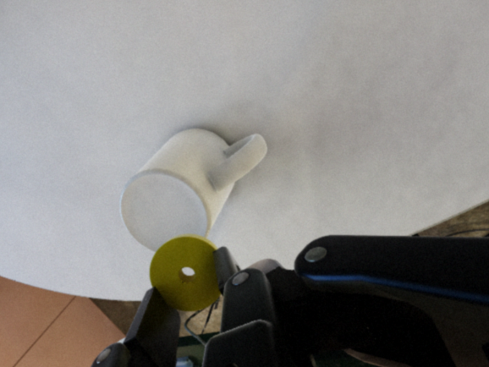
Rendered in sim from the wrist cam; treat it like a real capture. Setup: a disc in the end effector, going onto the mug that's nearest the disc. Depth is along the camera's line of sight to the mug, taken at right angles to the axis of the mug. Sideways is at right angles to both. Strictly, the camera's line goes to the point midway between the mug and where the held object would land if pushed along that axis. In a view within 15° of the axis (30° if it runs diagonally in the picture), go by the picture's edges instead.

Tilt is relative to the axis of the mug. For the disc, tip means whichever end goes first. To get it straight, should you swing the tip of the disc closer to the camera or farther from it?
closer

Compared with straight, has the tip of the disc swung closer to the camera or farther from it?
farther

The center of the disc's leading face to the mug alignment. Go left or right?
Left

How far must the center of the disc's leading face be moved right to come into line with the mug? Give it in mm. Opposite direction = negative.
-27.2
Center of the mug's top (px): (163, 217)
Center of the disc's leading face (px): (189, 268)
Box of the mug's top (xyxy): [127, 179, 202, 249]
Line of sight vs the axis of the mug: 34°
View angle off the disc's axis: 18°
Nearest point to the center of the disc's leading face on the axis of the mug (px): (139, 250)
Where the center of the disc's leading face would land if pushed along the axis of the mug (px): (202, 230)
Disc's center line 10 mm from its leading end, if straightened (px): (184, 281)
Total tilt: 25°
